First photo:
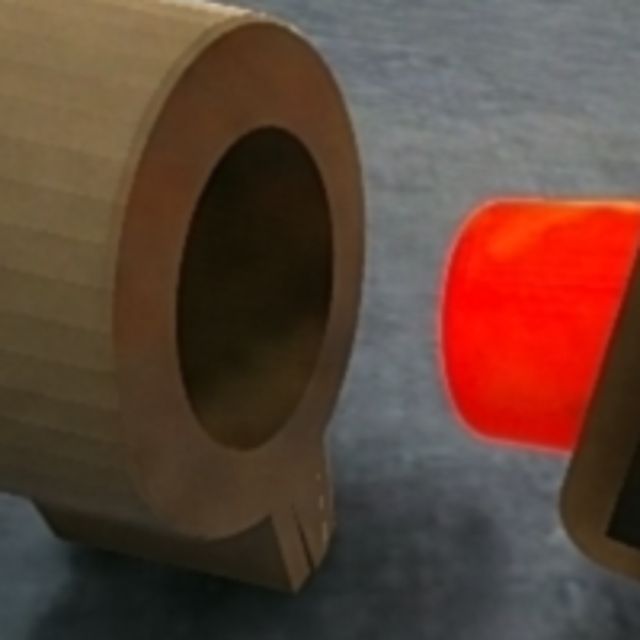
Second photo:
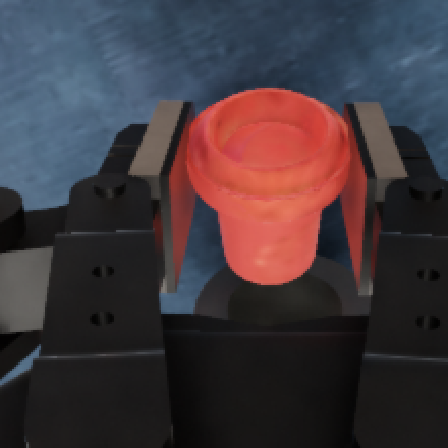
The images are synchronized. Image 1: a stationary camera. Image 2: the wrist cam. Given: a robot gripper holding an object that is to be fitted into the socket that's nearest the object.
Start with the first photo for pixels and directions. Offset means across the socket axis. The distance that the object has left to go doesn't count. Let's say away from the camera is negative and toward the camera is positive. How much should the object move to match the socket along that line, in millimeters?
+2.7 mm

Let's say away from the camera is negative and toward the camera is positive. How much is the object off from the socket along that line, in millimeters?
-2.7 mm

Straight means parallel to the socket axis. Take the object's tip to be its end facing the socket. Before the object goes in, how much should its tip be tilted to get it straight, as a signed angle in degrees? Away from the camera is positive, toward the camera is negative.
-4°

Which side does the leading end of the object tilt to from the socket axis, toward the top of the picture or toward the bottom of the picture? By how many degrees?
down, 7°

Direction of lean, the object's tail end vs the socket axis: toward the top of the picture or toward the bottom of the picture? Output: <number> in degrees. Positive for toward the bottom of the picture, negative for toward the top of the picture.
-7
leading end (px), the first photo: [474, 321]
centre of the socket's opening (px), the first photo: [265, 295]
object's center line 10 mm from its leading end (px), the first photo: [592, 332]
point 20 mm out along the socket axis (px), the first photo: [502, 348]
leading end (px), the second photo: [270, 254]
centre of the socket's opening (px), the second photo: [284, 308]
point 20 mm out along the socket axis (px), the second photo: [284, 241]
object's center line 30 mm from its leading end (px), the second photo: [268, 149]
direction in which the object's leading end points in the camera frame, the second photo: [-0.01, 0.83, 0.56]
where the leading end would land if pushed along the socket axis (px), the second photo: [271, 309]
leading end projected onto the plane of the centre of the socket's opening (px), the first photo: [283, 279]
